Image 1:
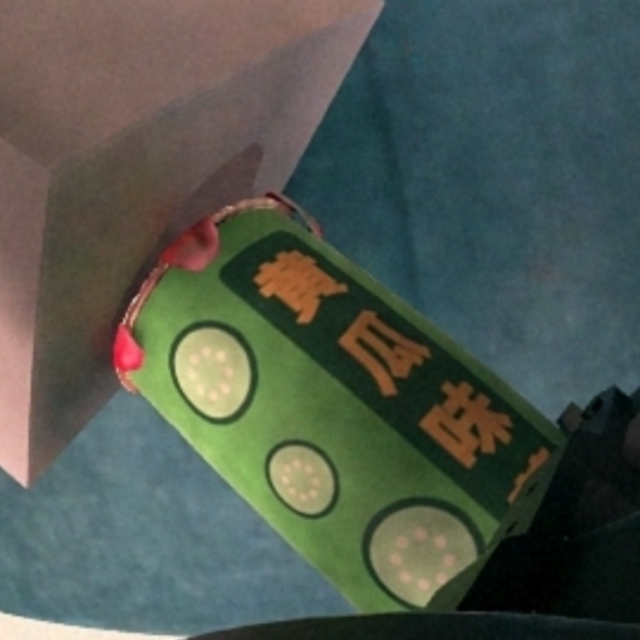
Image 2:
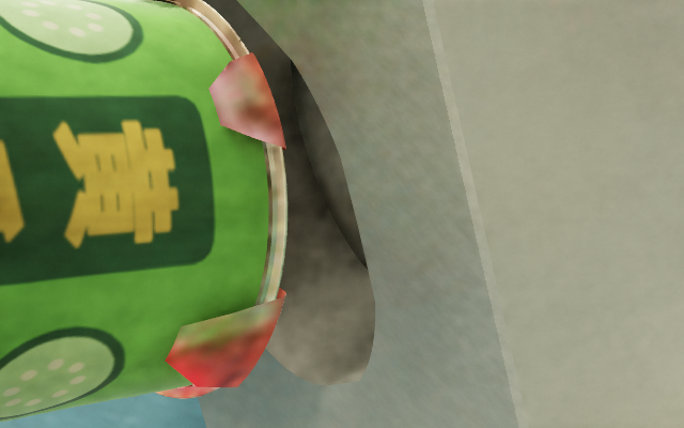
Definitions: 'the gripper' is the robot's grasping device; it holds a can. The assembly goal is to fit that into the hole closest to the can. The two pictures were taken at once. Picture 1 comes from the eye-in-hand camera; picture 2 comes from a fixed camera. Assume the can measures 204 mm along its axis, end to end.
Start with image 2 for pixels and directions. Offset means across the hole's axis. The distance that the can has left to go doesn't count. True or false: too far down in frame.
False
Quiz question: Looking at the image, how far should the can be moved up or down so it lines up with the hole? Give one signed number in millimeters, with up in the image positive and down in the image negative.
-5.0 mm
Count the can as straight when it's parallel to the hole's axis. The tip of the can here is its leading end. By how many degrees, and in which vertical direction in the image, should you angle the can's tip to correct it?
13° up
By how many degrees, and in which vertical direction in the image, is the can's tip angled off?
13° down
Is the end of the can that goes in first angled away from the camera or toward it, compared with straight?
away
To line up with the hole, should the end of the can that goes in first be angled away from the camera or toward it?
toward
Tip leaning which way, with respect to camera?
Away from the camera.
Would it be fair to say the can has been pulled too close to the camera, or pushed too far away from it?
pushed
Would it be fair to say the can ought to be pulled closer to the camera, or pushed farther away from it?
pulled
